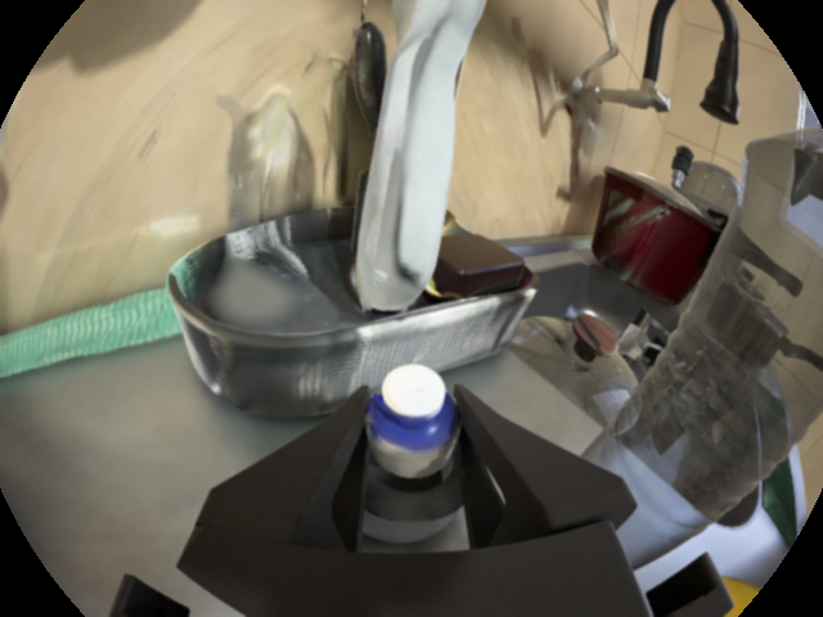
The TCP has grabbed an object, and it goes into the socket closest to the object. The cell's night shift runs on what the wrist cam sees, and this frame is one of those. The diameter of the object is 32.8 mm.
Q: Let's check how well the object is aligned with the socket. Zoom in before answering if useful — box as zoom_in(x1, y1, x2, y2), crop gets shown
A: zoom_in(310, 310, 510, 510)
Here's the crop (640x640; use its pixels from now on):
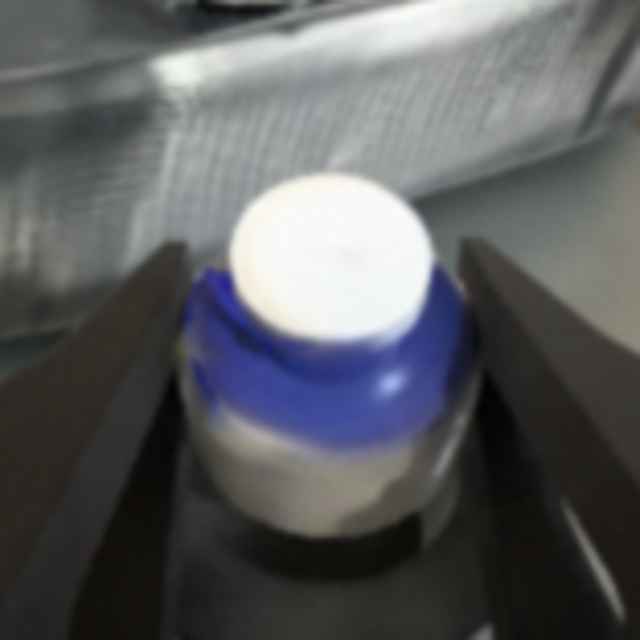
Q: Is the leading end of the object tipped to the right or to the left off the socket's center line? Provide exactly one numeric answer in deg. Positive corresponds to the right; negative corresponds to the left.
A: 6
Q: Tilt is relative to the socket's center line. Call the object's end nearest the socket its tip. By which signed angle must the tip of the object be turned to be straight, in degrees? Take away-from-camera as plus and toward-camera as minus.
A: -9°
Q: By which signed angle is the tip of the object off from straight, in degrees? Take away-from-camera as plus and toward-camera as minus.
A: +9°
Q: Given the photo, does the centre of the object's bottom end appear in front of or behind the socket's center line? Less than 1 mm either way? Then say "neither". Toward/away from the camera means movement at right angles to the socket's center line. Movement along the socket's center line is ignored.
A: neither
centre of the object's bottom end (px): [327, 409]
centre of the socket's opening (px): [315, 447]
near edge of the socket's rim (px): [272, 575]
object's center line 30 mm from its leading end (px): [336, 271]
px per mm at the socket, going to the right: 8.0
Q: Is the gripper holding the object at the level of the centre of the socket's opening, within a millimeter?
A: no
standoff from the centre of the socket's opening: 9.4 mm
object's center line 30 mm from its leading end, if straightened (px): [379, 241]
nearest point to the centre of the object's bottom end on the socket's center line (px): [327, 408]
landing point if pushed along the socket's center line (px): [314, 448]
